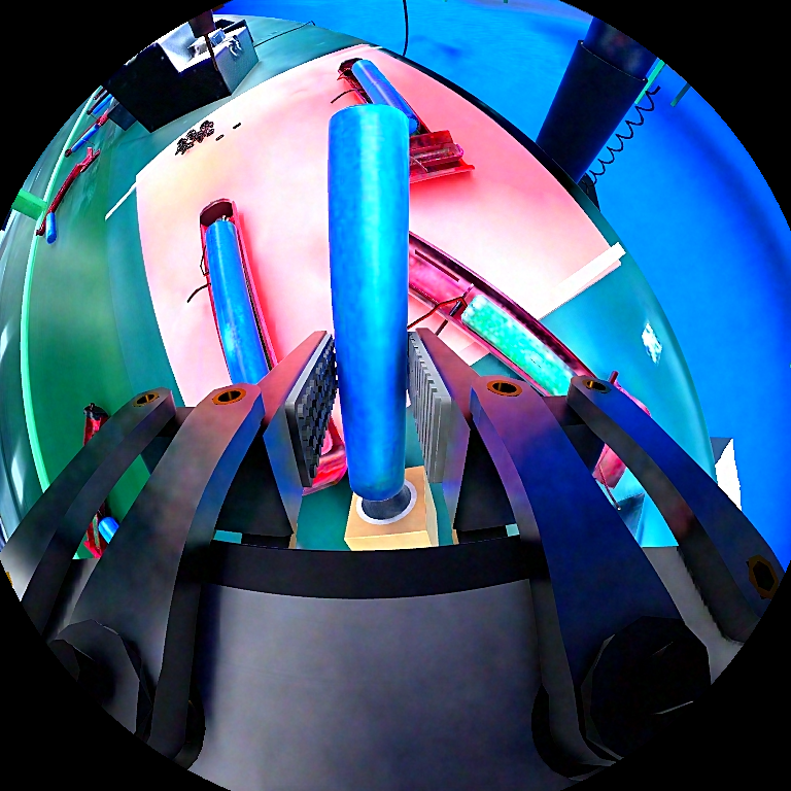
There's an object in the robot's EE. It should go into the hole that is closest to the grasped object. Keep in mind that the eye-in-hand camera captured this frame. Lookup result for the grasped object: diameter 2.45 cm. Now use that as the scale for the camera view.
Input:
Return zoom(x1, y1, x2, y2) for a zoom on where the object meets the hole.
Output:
zoom(160, 230, 520, 590)
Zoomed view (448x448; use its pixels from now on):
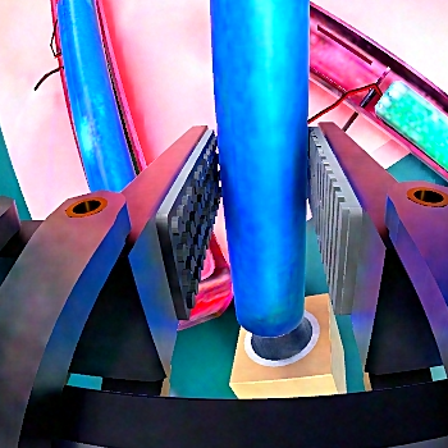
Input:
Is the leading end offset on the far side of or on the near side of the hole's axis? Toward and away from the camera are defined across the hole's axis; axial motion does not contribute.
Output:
Near side
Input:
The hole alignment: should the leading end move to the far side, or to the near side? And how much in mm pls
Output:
4 mm to the far side
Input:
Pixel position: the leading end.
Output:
x=270, y=315
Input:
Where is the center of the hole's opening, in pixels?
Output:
x=281, y=335
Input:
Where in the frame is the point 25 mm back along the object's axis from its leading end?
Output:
x=267, y=261
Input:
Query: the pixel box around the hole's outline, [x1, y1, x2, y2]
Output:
[250, 312, 312, 360]
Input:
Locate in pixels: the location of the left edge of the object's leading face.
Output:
x=238, y=322
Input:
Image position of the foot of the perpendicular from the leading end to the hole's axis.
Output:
x=270, y=308
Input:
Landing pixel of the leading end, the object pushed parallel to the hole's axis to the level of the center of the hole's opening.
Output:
x=281, y=342
